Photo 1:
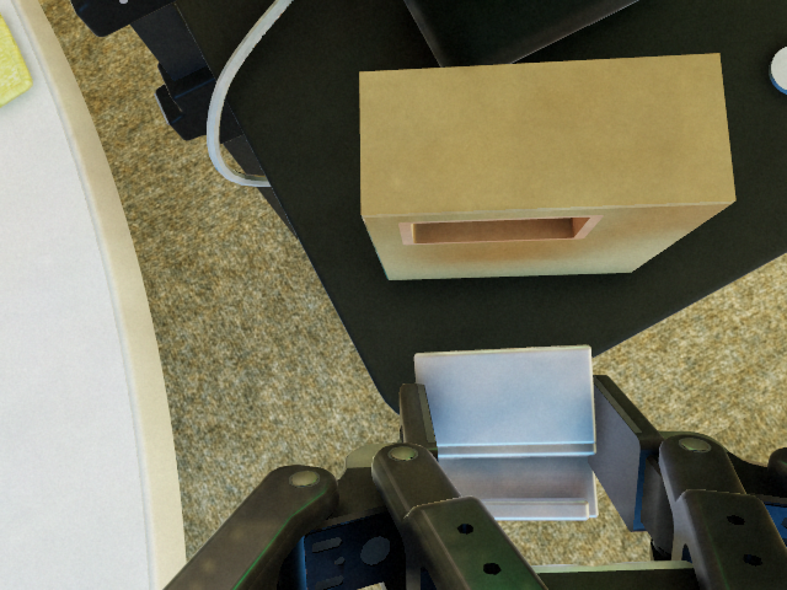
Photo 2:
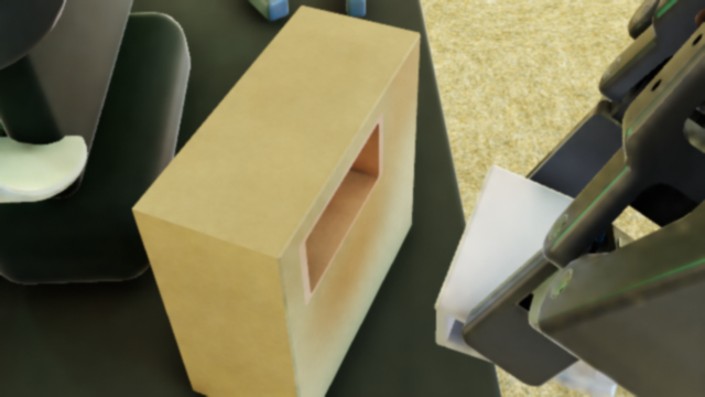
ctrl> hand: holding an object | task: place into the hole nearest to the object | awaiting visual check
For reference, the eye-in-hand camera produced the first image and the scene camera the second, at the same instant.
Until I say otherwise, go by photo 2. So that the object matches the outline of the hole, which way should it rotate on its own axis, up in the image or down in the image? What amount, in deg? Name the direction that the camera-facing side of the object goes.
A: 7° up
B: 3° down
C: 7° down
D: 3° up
A
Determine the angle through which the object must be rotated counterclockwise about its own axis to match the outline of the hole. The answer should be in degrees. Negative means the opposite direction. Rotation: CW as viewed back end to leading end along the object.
-7
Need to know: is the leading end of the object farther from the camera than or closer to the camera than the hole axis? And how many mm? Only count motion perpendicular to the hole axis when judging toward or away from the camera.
Farther, 3 mm
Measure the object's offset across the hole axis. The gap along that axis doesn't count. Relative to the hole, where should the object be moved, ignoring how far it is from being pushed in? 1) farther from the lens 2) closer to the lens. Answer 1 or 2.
2
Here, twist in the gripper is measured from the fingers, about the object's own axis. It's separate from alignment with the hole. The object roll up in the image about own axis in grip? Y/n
No
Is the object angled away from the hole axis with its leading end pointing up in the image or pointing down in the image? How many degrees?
Down, 1°
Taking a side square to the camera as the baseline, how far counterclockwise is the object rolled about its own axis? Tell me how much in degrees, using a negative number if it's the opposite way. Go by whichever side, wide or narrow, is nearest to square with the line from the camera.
-32
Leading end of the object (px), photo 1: [501, 351]
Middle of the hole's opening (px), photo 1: [496, 231]
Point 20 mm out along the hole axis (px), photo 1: [499, 307]
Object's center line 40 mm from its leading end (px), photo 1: [511, 512]
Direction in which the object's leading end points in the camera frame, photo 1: [-0.03, -0.98, 0.17]
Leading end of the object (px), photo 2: [462, 251]
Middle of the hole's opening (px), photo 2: [345, 205]
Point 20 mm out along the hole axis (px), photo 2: [420, 228]
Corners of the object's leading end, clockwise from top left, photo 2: [490, 161], [485, 207], [433, 344], [433, 304]
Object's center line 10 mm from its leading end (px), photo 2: [501, 263]
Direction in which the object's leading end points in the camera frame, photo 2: [-0.92, -0.27, 0.28]
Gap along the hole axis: 31 mm
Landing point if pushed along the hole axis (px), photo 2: [346, 215]
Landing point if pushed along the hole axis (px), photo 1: [495, 235]
